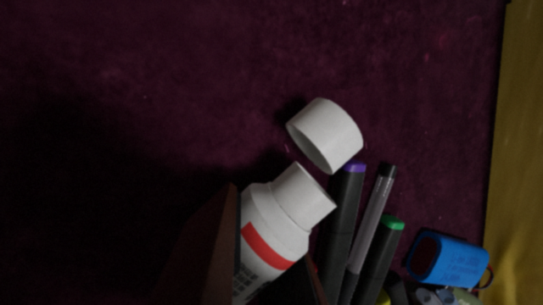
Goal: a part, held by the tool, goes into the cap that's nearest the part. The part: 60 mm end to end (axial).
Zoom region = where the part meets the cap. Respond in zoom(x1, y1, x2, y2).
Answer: zoom(200, 30, 470, 300)
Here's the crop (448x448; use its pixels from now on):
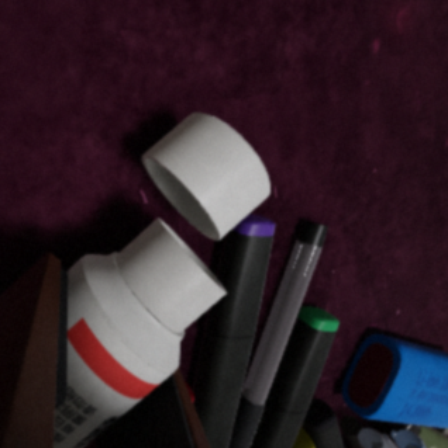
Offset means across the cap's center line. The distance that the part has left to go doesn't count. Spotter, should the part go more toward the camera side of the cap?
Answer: No
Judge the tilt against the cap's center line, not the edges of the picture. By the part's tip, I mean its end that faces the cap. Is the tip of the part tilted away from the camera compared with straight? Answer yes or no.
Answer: no
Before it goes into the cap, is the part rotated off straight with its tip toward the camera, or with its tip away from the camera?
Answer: It's rotated with its tip toward the camera.
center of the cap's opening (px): (178, 198)
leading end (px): (191, 253)
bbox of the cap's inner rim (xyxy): [145, 158, 216, 236]
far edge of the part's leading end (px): (191, 249)
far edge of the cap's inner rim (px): (174, 206)
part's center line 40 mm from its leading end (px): (78, 353)
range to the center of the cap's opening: 9.4 cm
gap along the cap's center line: 7.9 mm
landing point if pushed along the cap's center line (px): (214, 233)
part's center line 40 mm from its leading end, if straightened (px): (70, 360)
